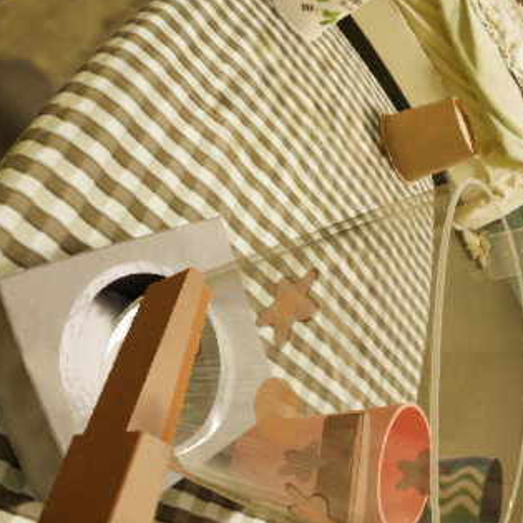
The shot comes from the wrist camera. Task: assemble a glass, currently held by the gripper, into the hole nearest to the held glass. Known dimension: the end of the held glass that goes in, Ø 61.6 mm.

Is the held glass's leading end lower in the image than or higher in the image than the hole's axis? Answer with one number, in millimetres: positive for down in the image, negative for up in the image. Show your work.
Leading end at (172, 374), hole at (154, 362)
Gap along the axis ≈ 17.0 mm
Pushed straight in, it lands at (141, 375)
Its miss has a component of 12.2 px down in the image
Scale that way ≈ 2.88 px/mm
Offset = 12.2 / 2.88 = 4.2 mm
Final answer: 4.2

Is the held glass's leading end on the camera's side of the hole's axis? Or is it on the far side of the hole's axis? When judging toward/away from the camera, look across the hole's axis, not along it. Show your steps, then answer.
Leading end at (172, 374), hole at (154, 362)
Gap along the axis ≈ 17.0 mm
Pushed straight in, it lands at (141, 375)
Its miss has a component of 13.3 px towards the camera
Scale that way ≈ 2.37 px/mm
Offset = 13.3 / 2.37 = 5.6 mm
Final answer: camera's side

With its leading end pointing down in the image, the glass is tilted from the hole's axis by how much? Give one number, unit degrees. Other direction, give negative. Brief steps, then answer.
Leading end at (172, 374)
50 mm back along its center line: (300, 381)
If it were straight, that would be at (301, 368)
The difference has a component of 13.3 px down in the image
At about 4.2 px/mm, that's 13.3 / 4.2 = 3.2 mm
Its back end leans asin(3.2 / 50) = 4° that way, so its leading end points up in the image
Final answer: -4

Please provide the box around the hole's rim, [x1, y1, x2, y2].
[71, 272, 220, 453]

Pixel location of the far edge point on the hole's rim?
(220, 359)

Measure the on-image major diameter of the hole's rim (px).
181 px

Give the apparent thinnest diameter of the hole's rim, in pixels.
149 px

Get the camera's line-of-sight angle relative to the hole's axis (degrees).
36°

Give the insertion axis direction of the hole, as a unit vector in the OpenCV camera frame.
[-0.66, 0.13, 0.74]

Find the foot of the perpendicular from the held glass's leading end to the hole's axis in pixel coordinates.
(185, 360)
